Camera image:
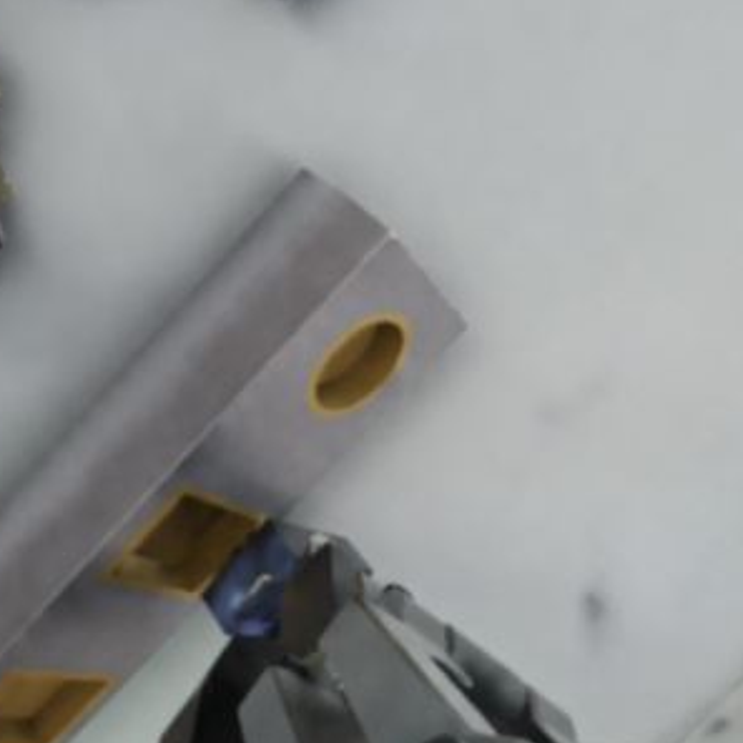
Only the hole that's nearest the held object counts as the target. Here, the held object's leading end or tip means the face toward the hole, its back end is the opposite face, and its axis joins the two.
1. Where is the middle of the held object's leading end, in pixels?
(277, 565)
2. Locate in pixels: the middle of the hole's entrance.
(190, 546)
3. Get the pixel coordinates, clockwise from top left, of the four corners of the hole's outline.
(185, 493), (261, 522), (193, 592), (110, 574)
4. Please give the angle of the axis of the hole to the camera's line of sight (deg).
61 deg
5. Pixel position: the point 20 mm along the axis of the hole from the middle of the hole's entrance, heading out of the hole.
(249, 630)
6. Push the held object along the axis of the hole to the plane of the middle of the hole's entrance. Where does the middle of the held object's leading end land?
(242, 521)
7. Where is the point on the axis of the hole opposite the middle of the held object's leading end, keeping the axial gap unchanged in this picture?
(223, 593)
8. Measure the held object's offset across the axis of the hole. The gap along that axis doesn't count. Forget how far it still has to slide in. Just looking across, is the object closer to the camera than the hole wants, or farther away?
farther away
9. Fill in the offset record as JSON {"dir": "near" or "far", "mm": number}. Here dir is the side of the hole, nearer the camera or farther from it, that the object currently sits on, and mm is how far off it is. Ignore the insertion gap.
{"dir": "far", "mm": 4.8}
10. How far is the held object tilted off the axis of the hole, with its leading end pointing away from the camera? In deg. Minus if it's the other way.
+3
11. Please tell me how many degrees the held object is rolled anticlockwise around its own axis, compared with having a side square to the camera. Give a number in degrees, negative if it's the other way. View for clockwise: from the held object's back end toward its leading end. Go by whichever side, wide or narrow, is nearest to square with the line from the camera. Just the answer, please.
+24
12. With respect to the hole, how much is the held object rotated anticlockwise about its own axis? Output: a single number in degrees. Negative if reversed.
+7
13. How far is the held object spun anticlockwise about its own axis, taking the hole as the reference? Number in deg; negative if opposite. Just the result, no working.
+7
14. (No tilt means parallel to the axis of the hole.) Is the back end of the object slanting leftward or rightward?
It slants leftward.
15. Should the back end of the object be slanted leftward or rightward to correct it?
It should be slanted rightward.
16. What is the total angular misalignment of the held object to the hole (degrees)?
4 deg
